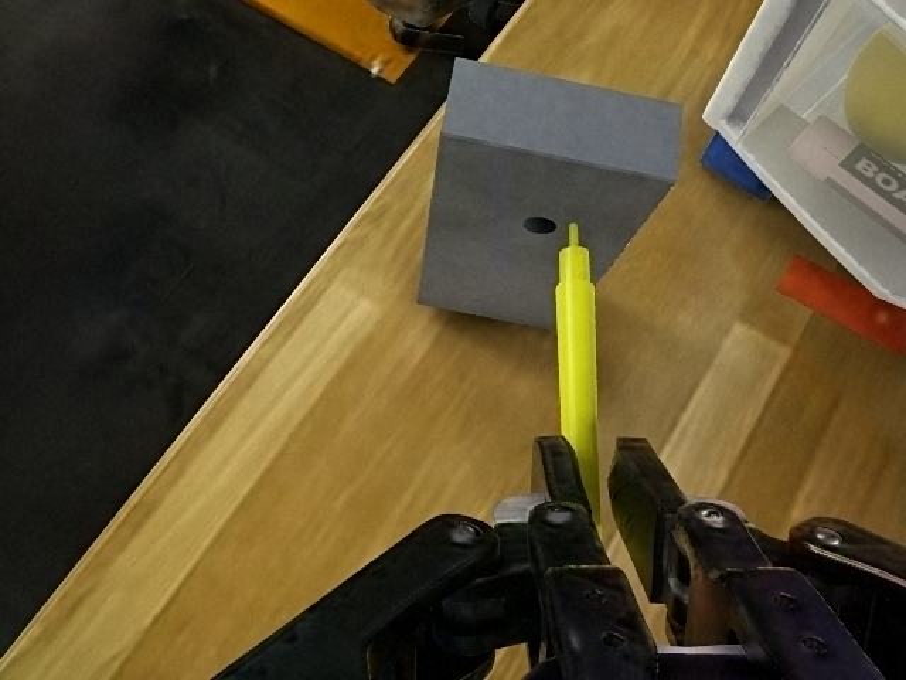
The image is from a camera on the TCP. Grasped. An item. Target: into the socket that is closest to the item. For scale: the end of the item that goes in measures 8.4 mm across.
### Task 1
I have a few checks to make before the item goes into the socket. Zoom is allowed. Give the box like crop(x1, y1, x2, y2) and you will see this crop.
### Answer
crop(480, 150, 710, 380)
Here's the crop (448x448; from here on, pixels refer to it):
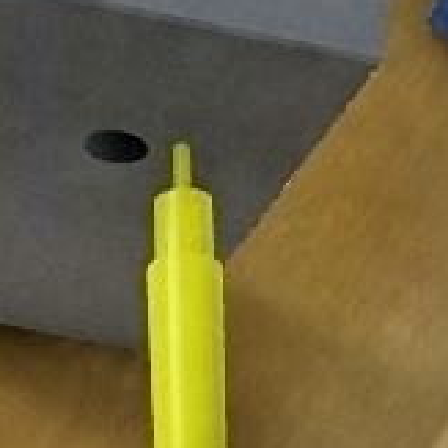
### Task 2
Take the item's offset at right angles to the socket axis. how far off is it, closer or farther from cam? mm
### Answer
closer, 15.4 mm
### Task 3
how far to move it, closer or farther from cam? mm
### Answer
farther, 15.4 mm
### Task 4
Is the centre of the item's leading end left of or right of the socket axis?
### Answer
right
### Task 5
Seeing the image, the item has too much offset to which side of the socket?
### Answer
The right
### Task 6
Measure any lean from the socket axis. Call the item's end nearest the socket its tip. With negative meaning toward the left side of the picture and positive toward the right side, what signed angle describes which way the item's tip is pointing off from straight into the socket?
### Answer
-8°
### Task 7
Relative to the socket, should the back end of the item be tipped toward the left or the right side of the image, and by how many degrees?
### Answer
Toward the left side, 8 degrees
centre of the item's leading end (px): [180, 143]
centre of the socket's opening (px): [115, 147]
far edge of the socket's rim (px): [114, 163]
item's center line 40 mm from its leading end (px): [189, 396]
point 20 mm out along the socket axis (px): [100, 257]
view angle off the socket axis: 60°
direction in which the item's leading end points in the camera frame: [0.03, -0.94, 0.34]
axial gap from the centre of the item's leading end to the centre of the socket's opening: 7.0 mm
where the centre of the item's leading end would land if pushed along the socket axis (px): [185, 103]
